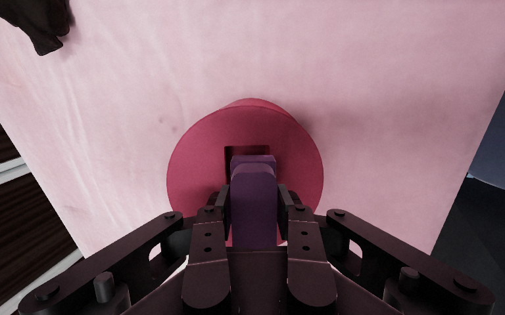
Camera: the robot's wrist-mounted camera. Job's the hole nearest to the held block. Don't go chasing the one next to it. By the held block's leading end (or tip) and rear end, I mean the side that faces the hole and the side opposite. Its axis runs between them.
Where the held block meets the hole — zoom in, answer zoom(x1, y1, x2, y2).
zoom(140, 110, 310, 280)
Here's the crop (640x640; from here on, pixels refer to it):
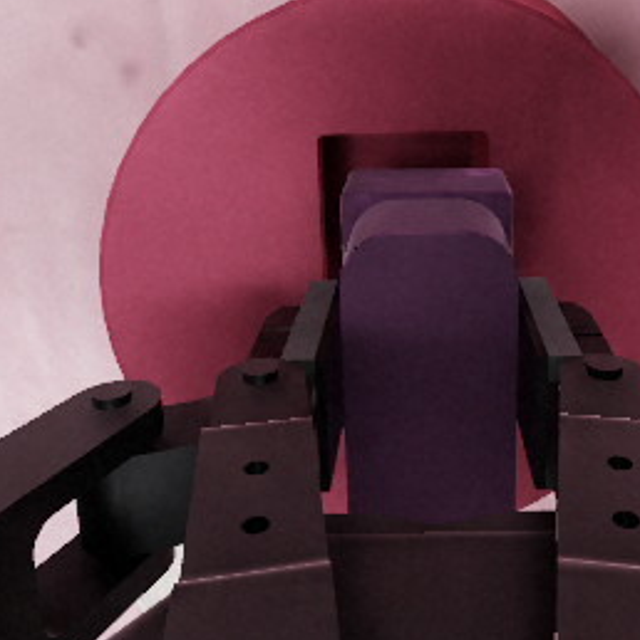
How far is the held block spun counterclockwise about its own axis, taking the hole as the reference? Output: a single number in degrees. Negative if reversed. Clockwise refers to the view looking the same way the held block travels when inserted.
0
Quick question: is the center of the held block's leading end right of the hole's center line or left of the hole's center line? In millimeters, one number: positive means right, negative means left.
3.1
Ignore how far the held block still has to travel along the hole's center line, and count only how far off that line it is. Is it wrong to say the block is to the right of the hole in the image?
No
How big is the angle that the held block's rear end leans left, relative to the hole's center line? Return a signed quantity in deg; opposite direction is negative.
5
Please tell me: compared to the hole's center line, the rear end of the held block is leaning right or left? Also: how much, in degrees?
5° left
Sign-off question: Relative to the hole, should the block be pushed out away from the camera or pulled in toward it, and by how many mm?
In toward the camera, 6.0 mm
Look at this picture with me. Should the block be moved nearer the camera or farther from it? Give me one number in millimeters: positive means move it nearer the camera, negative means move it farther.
+6.0 mm
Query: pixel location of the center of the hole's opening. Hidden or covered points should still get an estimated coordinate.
[406, 285]
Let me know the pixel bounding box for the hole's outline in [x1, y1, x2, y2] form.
[316, 130, 489, 429]
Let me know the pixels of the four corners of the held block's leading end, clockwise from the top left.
[348, 169], [503, 167], [500, 445], [357, 447]
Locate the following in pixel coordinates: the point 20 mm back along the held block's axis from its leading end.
[428, 355]
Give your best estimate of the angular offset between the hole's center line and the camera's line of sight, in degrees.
22
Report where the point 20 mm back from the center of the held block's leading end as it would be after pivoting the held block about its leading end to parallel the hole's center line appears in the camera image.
[437, 356]
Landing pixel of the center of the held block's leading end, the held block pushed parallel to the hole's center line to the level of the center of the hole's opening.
[426, 307]
